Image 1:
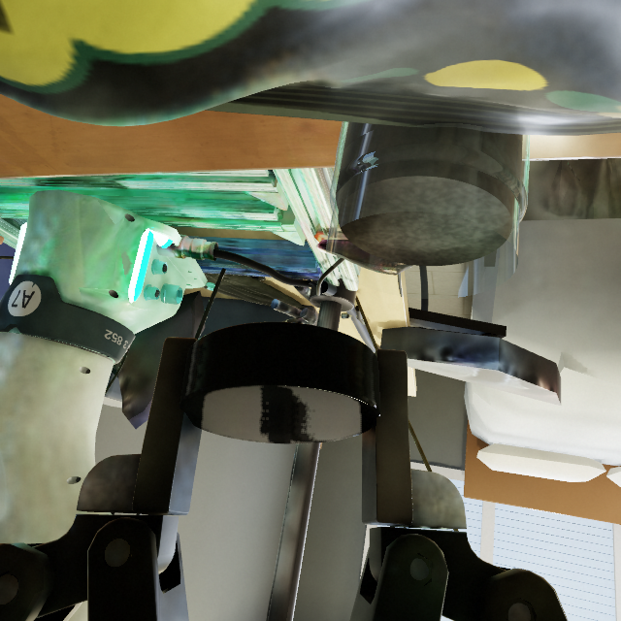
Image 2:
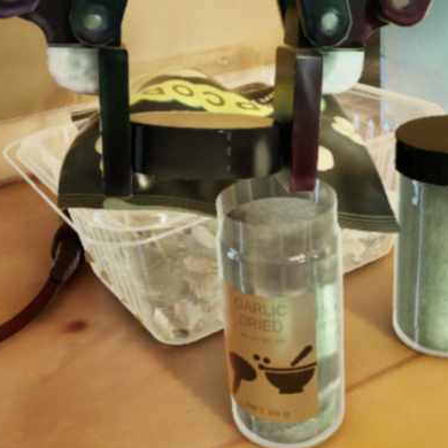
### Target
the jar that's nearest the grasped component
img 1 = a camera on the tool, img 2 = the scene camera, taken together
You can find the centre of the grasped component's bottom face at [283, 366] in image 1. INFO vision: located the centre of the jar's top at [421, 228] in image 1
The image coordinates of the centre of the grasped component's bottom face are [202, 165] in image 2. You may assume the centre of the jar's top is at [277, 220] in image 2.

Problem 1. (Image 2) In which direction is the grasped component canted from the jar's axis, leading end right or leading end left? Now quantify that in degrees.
7° left
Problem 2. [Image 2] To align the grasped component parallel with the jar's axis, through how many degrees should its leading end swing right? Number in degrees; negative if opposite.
+7
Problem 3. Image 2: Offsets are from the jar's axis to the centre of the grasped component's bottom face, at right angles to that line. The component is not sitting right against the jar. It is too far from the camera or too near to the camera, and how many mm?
Too near to the camera, by 23 mm.
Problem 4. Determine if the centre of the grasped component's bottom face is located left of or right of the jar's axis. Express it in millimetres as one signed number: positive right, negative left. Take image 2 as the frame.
-21
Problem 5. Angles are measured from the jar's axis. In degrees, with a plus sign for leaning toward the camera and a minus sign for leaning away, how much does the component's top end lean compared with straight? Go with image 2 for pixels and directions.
-12°
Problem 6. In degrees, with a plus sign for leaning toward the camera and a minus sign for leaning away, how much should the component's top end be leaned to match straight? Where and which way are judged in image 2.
+12°
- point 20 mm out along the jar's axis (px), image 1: [411, 313]
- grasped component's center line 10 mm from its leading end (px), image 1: [281, 406]
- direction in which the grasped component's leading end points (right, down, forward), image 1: [0.02, -0.87, 0.50]
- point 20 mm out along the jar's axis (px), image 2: [274, 164]
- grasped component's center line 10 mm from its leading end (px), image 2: [203, 129]
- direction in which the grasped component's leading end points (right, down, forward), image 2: [-0.04, 0.98, 0.20]
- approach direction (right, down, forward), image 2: [0.07, 0.91, 0.40]
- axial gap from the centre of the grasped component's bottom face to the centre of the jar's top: 31 mm
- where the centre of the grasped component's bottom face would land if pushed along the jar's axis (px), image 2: [212, 261]
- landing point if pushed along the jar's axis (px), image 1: [306, 249]
